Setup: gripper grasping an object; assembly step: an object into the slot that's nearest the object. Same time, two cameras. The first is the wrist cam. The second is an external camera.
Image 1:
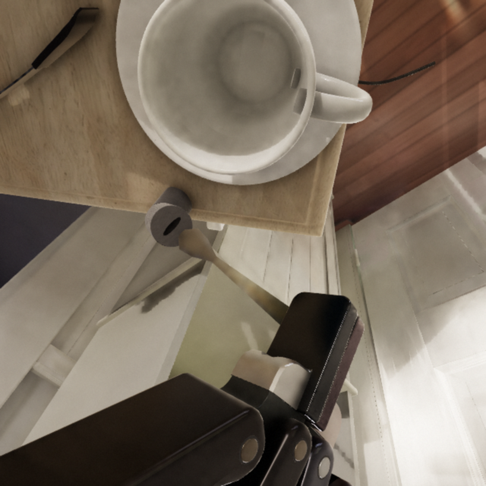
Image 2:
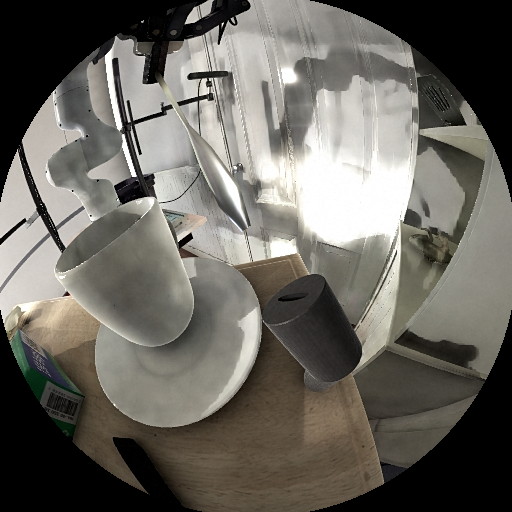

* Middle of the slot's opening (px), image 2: [292, 297]
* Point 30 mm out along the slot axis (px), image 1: [178, 230]

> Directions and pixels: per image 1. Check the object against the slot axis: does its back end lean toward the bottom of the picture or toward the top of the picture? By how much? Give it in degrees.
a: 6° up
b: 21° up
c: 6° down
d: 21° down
c

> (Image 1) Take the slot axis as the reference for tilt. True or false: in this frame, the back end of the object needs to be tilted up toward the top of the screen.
True
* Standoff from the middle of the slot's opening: 36.1 mm
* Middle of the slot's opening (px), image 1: [172, 226]
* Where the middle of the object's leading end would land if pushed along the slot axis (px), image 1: [173, 227]
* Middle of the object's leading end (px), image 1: [182, 233]
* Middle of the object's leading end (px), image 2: [246, 228]
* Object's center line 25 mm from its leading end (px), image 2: [218, 180]
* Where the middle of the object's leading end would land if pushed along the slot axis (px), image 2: [293, 294]
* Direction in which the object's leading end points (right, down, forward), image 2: [0.49, 0.87, 0.06]

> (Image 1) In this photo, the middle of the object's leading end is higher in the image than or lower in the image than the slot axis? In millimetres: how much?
Lower, 1.2 mm

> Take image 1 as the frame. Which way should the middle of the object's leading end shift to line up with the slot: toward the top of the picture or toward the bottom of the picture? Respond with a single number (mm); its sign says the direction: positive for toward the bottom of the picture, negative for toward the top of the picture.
-1.2

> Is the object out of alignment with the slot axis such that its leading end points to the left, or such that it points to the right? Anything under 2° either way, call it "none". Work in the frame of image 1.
Left

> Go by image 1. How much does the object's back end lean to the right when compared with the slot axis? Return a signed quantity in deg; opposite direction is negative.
5
